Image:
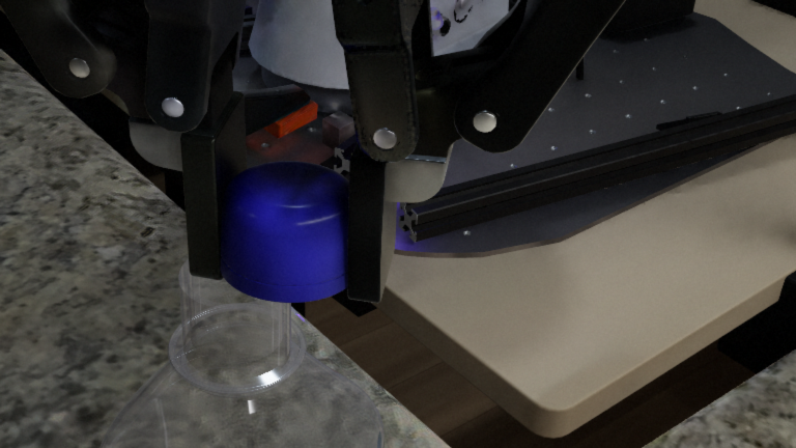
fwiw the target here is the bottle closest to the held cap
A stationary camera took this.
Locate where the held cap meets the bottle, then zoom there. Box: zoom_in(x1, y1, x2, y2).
zoom_in(100, 60, 470, 430)
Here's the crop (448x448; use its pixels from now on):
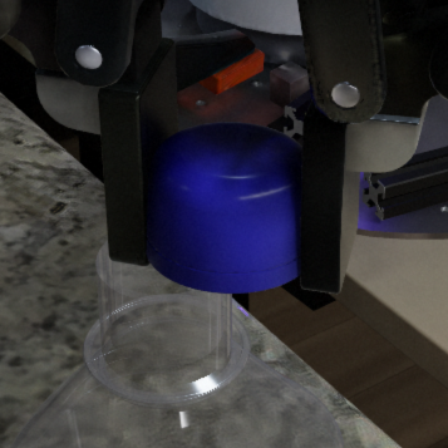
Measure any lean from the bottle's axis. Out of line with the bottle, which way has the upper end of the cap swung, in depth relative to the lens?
Away from the lens
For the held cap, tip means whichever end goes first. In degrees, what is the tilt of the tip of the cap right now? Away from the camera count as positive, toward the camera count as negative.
-5.0°
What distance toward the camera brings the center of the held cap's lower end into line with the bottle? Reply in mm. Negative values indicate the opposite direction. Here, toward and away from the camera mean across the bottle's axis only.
-4.0
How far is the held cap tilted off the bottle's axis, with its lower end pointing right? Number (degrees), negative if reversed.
-1.4
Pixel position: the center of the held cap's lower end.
x=230, y=249
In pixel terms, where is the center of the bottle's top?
x=164, y=259
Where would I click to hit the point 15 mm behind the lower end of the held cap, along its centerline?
x=232, y=177
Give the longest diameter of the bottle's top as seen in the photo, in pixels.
137
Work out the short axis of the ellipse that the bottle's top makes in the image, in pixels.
80
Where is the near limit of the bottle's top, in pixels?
x=163, y=301
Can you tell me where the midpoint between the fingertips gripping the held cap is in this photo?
x=234, y=247
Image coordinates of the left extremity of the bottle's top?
x=95, y=260
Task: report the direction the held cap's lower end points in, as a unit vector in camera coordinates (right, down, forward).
[-0.07, 0.88, 0.48]
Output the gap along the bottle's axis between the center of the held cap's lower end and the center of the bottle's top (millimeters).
4.9
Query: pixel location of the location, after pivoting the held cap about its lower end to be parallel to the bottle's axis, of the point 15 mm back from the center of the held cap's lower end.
x=230, y=180
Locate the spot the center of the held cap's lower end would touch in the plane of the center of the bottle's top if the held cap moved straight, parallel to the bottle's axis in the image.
x=229, y=270
